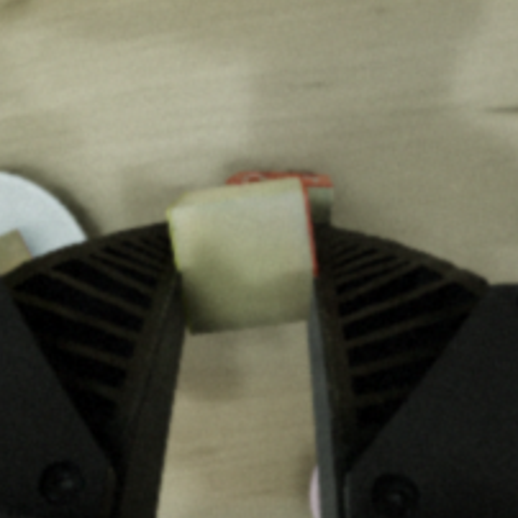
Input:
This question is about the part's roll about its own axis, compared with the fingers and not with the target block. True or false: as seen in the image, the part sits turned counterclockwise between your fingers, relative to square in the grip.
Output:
True
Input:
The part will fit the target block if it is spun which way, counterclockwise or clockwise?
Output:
clockwise
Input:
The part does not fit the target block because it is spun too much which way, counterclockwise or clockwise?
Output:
counterclockwise
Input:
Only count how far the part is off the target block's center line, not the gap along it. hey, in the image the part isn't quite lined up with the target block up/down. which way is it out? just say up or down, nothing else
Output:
up
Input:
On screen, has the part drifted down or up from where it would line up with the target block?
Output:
Up
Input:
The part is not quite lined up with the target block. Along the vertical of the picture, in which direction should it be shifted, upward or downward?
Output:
Downward
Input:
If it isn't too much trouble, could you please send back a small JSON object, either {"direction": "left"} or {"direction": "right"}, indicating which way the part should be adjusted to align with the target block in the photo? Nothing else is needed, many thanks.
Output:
{"direction": "right"}
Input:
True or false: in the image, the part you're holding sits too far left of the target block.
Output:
True
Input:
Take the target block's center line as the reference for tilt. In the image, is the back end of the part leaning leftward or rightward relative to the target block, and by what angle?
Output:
Rightward, 3°
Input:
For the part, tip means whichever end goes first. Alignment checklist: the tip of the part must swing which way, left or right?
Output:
right
